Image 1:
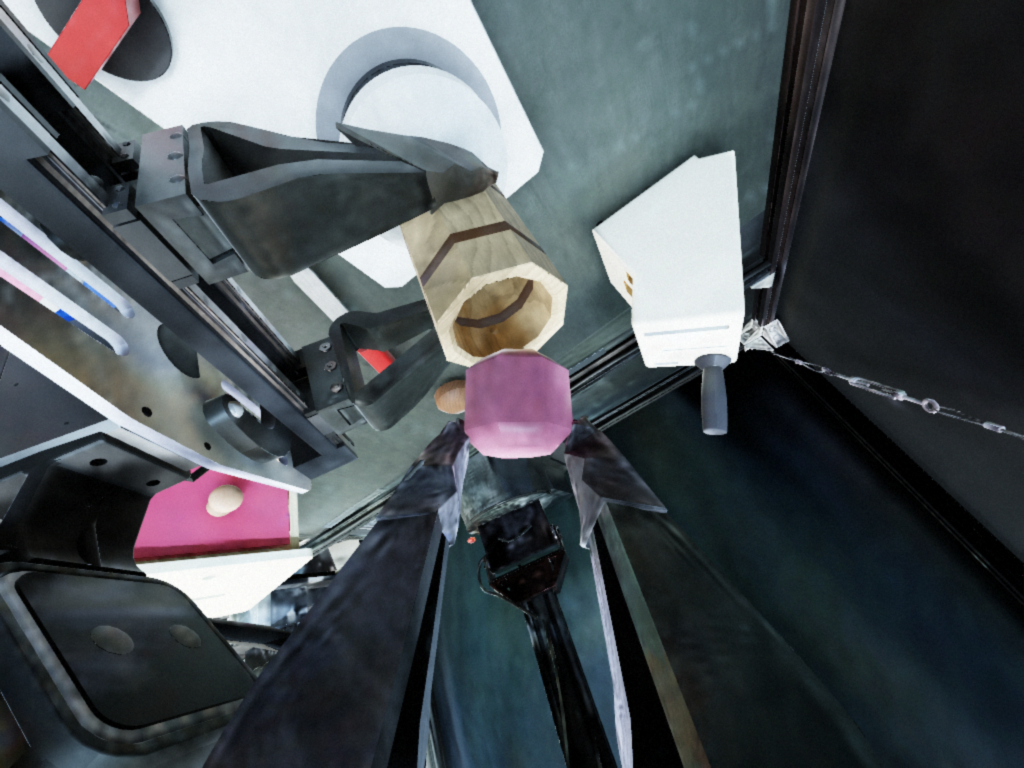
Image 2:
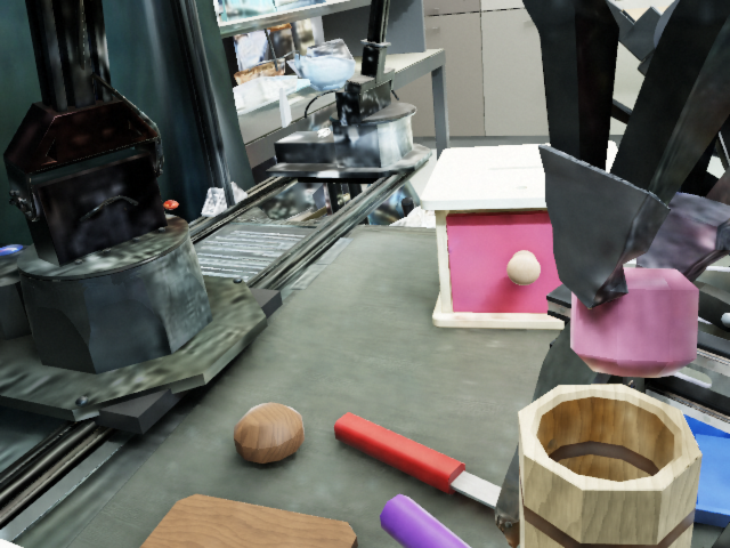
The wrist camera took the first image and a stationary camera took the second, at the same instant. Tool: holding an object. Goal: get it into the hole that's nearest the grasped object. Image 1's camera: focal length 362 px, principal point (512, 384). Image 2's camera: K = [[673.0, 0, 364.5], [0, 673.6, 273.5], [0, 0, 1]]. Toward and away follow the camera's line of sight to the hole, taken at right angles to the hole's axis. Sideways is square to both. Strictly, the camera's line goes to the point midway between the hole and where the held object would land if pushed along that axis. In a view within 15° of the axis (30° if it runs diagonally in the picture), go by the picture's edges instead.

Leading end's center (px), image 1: (515, 363)
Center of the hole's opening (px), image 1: (506, 323)
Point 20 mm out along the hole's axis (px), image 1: (529, 371)
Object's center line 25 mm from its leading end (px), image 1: (518, 452)
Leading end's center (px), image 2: (629, 370)
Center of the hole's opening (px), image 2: (605, 432)
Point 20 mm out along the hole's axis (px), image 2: (608, 365)
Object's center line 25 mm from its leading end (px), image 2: (632, 268)
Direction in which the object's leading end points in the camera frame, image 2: [-0.02, 1.00, 0.03]
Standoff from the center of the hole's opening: 18.4 mm
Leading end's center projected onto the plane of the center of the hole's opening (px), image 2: (625, 431)
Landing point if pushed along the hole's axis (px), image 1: (494, 319)

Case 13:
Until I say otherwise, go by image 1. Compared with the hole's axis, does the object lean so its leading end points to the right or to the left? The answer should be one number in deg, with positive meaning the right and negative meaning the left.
22

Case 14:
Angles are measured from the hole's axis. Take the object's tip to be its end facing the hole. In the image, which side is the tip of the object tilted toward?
Right

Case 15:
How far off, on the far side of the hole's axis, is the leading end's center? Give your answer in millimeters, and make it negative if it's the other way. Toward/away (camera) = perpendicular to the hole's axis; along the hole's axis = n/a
-4.4

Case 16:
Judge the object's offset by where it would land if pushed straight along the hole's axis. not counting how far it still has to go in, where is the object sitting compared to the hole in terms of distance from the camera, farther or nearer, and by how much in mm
nearer, 4.4 mm

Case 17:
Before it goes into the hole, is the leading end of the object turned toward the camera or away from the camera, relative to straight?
toward

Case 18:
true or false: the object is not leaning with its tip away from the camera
true

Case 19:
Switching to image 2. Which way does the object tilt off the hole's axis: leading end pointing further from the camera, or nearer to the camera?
Nearer

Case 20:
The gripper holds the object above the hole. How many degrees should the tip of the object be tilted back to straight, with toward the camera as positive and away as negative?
-24°
